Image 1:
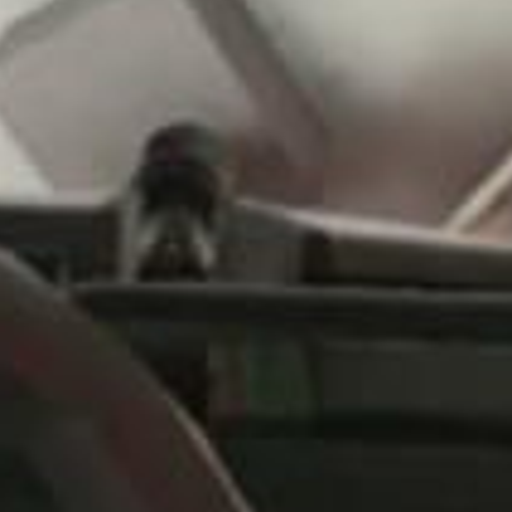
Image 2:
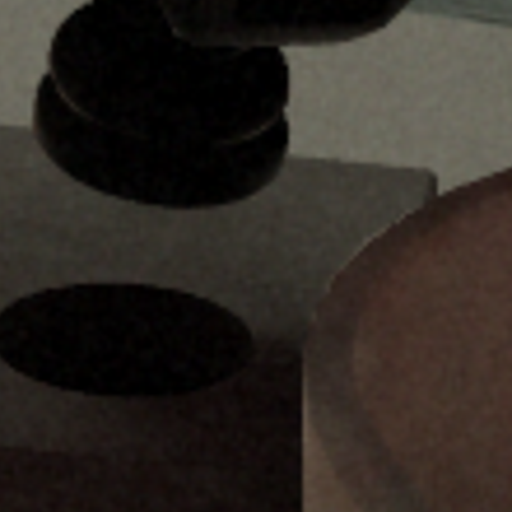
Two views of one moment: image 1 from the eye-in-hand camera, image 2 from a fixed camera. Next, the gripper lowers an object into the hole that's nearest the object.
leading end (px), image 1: [177, 191]
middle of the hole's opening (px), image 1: [189, 166]
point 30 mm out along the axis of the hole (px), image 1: [148, 293]
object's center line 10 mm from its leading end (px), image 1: [174, 233]
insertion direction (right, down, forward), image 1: [0.17, -0.50, 0.85]
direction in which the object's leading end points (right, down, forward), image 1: [0.04, -0.51, 0.86]
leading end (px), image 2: [157, 148]
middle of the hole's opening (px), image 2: [122, 339]
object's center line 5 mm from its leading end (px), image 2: [171, 60]
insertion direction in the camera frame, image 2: [-0.08, 0.87, 0.49]
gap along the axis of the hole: 9.9 mm
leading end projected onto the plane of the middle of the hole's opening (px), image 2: [149, 327]
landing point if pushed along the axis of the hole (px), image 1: [189, 153]
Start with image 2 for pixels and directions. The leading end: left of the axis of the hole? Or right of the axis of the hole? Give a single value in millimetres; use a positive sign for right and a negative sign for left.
1.3
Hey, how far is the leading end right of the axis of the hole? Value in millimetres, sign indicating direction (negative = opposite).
1.3
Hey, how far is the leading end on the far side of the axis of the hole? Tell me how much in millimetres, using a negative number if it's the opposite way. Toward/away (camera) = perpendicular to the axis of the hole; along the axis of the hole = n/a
1.5
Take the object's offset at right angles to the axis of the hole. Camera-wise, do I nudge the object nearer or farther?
nearer
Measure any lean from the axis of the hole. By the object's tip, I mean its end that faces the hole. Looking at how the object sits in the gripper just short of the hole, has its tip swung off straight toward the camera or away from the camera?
Its tip has swung 5° away from the camera.
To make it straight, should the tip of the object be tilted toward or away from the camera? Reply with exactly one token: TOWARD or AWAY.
TOWARD
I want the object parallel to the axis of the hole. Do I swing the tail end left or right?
left
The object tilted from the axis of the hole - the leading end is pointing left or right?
left
